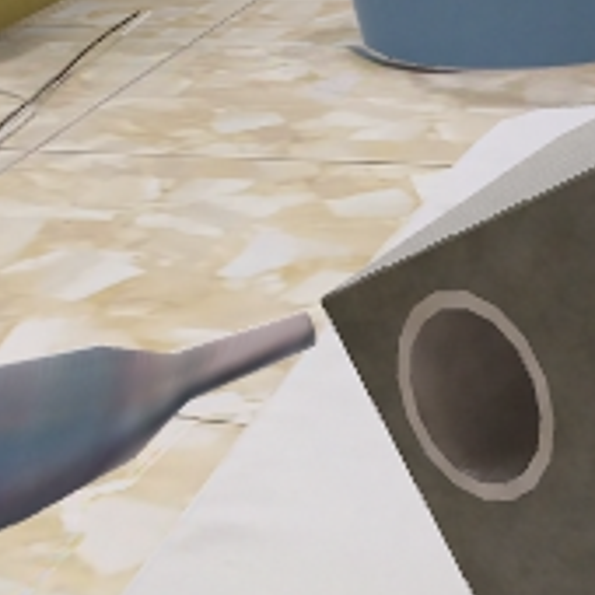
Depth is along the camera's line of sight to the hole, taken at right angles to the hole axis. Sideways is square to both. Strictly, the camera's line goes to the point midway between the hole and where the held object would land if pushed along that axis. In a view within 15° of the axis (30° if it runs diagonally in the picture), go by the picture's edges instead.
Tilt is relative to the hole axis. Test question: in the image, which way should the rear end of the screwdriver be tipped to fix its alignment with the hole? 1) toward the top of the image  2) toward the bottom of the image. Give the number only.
2
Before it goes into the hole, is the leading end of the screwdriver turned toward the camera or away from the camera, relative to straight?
toward
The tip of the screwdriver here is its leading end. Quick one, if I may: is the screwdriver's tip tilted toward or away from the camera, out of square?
Toward
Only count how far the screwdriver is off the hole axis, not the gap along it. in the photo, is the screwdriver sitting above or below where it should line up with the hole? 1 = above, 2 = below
1
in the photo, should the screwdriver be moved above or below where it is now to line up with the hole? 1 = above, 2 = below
2
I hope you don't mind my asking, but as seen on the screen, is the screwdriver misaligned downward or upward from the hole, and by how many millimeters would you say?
Upward, 12 mm
